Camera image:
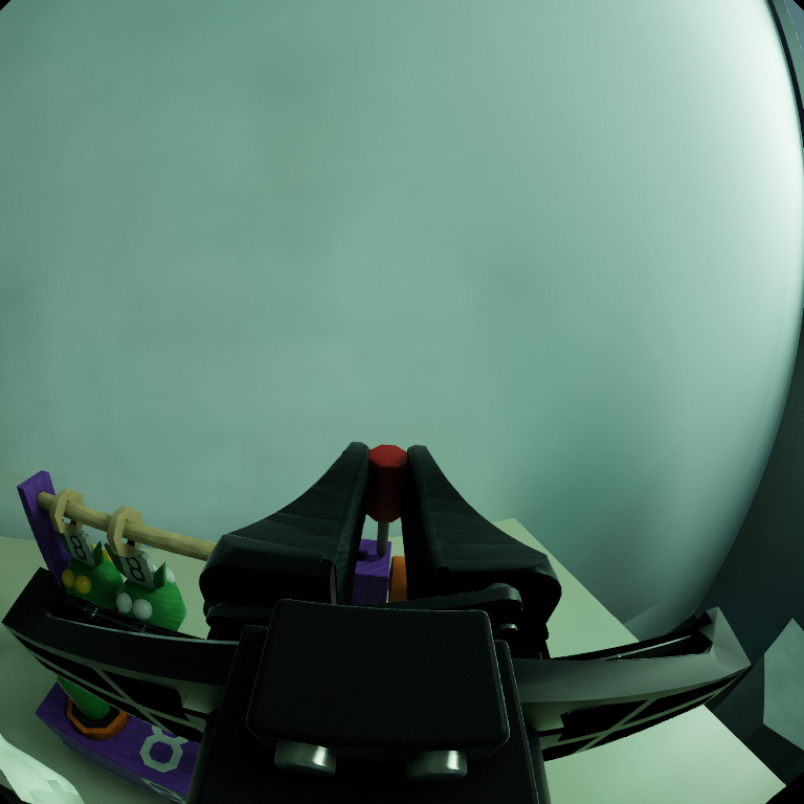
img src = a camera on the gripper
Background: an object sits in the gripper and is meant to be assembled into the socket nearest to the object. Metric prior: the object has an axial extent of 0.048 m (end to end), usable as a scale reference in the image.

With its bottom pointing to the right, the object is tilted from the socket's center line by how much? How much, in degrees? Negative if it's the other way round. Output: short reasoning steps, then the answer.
Bottom at (381, 555)
30 mm back along its center line: (385, 498)
If it were straight, that would be at (386, 490)
The difference has a component of 1.4 px to the left
At about 2.92 px/mm, that's 1.4 / 2.92 = 0.5 mm
Its back end leans asin(0.5 / 30) = 1° that way, so its bottom points to the right
=> 1

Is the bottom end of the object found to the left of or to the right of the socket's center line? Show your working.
Bottom at (381, 555), socket at (359, 555)
Gap along the axis ≈ 0.6 mm
Pushed straight in, it lands at (381, 557)
Its miss has a component of 22.0 px to the right
Scale that way ≈ 2.59 px/mm
Offset = 22.0 / 2.59 = 8.5 mm
=> right

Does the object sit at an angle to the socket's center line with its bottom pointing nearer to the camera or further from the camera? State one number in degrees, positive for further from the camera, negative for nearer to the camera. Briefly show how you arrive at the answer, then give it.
If it were straight, the object would be seen about 50° from end-on
It's seen about 41° from end-on
Its back end leans 50 - 41 = 9° nearer to the camera, so its bottom points further from the camera
=> 9

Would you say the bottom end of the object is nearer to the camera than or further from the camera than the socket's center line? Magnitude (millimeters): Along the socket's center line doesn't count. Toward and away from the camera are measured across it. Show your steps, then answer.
Bottom at (381, 555), socket at (359, 555)
Gap along the axis ≈ 0.6 mm
Pushed straight in, it lands at (381, 557)
Its miss has a component of 0.5 px nearer to the camera
Scale that way ≈ 1.62 px/mm
Offset = 0.5 / 1.62 = 0.3 mm
=> nearer, 0.3 mm
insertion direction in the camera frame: [-0.09, 0.95, 0.29]
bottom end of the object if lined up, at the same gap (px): (359, 553)
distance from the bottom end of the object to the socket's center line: 8.5 mm
